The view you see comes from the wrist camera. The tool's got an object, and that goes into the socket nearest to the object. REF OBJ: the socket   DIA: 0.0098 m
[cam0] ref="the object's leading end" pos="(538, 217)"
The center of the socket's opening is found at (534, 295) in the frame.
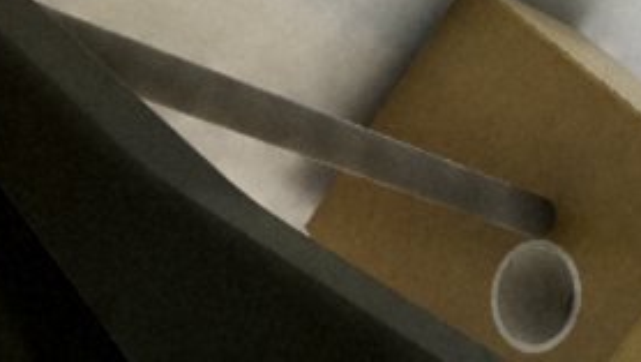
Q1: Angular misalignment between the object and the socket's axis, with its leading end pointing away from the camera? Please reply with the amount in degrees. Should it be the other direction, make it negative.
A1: 1
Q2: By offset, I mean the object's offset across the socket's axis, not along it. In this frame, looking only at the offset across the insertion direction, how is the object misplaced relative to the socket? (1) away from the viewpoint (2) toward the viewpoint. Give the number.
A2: 1
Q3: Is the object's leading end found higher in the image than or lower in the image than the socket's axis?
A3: Higher
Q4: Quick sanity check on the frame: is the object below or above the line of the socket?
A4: Above
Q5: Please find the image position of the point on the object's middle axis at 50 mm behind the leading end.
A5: (178, 84)
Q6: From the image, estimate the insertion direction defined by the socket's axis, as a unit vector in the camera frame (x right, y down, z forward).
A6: [0.75, 0.38, 0.54]
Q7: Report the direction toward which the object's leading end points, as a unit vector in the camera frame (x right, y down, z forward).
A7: [0.74, 0.38, 0.55]
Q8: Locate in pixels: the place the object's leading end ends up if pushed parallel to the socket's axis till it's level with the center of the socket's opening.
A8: (541, 218)
